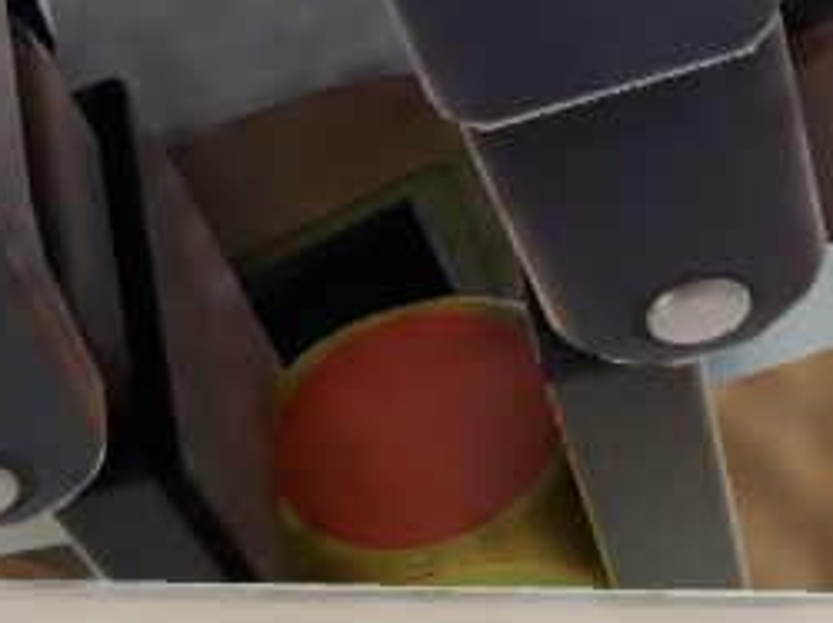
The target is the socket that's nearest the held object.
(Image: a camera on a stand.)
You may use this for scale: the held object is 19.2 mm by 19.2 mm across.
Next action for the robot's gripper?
Tilt the held object's tail end 13 degrees right and 12 degrees farther from the camera, pivoting on its leading end. Shift the held object 6 mm left and 2 mm farther from the camera. Then push it straight in.
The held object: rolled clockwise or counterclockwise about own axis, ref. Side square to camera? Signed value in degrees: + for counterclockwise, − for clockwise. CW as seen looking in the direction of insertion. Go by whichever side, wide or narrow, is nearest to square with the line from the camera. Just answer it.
8
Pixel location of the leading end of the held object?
[436, 403]
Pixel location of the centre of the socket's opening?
[306, 348]
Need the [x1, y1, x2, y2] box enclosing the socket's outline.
[105, 191, 485, 488]
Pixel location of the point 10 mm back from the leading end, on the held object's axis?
[458, 533]
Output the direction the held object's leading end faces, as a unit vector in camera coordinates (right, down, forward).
[-0.12, -0.79, 0.60]
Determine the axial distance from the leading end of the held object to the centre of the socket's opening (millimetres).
8
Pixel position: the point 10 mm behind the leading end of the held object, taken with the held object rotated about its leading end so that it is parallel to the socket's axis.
[501, 538]
